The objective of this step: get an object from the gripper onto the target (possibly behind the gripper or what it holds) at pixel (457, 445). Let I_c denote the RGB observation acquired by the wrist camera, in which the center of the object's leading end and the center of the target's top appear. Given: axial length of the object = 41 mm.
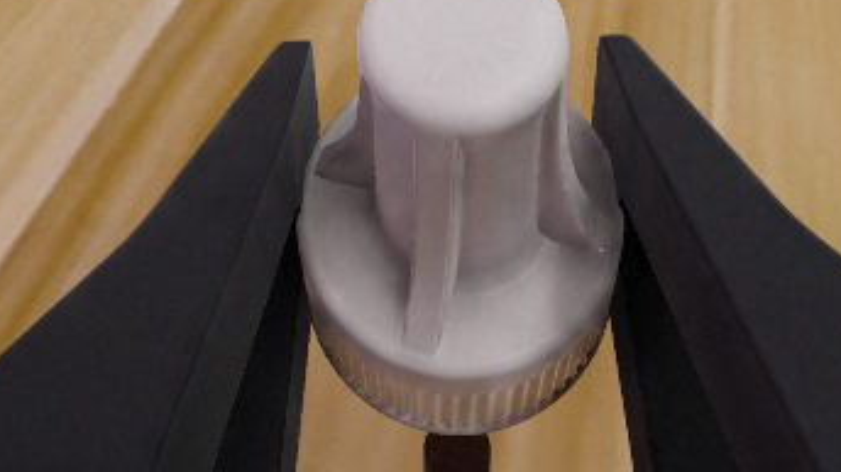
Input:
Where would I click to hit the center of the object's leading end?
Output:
(458, 263)
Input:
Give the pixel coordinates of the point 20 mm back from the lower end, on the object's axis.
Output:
(460, 165)
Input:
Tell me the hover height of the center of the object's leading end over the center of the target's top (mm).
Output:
26.5
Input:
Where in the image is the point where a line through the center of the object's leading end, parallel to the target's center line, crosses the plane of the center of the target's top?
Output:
(457, 429)
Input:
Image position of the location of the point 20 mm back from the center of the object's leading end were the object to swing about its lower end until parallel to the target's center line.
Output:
(460, 110)
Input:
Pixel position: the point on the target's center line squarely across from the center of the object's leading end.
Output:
(459, 279)
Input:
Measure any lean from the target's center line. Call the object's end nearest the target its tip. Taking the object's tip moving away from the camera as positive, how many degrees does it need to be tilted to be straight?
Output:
-16°
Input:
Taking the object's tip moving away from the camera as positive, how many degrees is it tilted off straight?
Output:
16°
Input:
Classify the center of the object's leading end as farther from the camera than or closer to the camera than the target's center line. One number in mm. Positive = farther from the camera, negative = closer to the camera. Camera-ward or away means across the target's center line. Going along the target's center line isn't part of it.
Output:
+1.7
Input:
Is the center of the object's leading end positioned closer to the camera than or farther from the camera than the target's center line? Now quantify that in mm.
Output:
1.7 mm farther
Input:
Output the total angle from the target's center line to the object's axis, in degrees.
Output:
16
